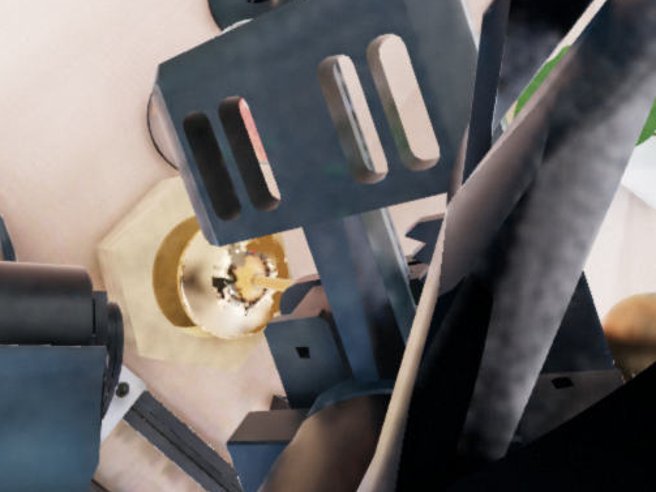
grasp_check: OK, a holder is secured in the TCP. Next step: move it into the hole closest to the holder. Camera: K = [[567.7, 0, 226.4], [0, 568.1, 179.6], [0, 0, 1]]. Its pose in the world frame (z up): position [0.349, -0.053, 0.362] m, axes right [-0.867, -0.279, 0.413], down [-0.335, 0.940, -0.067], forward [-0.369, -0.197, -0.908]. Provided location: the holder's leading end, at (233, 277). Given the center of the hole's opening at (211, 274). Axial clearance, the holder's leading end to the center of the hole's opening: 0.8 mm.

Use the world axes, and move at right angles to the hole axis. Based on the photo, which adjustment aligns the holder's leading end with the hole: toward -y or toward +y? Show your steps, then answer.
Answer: Move toward the bottom of the picture ≈ 1.1 mm, along [-0.09, 1.00, 0.00]
Move away from the viewer ≈ -13.1 mm, along [-1.00, -0.09, 0.00]
y: 1.1 × 1.0 + -13.1 × -0.09 = 2.3 mm
Answer: +y
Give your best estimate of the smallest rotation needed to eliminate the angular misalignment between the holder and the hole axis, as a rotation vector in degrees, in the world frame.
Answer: [-1, -1, 0]
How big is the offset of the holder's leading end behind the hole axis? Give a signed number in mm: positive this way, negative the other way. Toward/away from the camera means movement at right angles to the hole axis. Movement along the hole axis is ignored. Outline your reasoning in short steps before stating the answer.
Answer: Leading end at (233, 277), hole at (211, 274)
Gap along the axis ≈ 0.8 mm
Pushed straight in, it lands at (232, 276)
Its miss has a component of 21.1 px away from the viewer
Scale that way ≈ 1.61 px/mm
Offset = 21.1 / 1.61 = 13.1 mm
Answer: 13.1
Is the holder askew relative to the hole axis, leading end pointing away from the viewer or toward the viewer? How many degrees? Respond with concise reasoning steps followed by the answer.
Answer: If it were straight, the holder would be seen about 26° from end-on
It's seen about 25° from end-on
Its tail end leans 26 - 25 = 1° toward the viewer, so its leading end points away from the viewer
Answer: 1 degree away
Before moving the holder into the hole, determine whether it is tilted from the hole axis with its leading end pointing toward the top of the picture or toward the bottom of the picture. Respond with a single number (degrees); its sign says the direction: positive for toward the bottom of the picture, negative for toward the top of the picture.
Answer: 1
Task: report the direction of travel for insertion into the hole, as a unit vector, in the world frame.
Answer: [0.00, 0.00, -1.00]
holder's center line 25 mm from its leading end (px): (253, 280)
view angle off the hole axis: 23 degrees
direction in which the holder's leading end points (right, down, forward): [-0.41, 0.08, 0.91]
